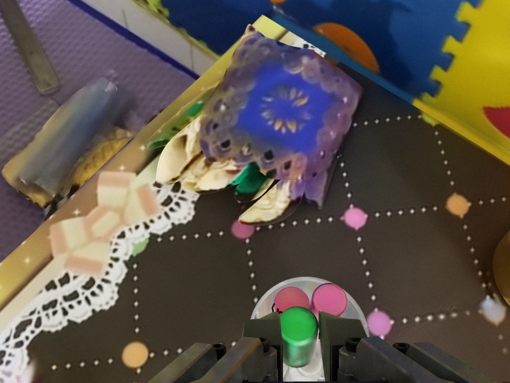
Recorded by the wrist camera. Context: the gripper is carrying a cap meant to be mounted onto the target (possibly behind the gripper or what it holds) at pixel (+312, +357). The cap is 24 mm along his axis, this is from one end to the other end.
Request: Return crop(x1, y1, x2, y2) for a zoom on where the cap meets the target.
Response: crop(250, 283, 350, 383)
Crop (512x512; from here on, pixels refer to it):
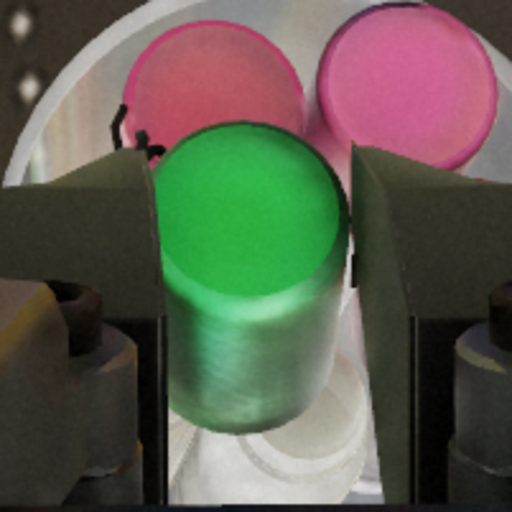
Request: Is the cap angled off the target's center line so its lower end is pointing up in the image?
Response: No
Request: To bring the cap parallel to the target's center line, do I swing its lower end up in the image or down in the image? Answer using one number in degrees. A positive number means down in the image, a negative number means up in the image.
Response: -12
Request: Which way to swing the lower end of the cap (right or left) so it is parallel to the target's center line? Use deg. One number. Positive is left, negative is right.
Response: +3
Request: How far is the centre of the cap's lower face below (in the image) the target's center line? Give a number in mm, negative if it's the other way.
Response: 0
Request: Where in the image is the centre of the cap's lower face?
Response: [236, 340]
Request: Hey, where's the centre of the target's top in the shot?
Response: [318, 382]
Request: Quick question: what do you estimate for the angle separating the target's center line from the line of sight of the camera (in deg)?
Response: 13
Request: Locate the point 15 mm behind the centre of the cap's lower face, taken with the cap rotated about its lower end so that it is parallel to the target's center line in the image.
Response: [254, 298]
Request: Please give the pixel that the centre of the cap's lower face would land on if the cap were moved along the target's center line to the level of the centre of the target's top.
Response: [217, 381]
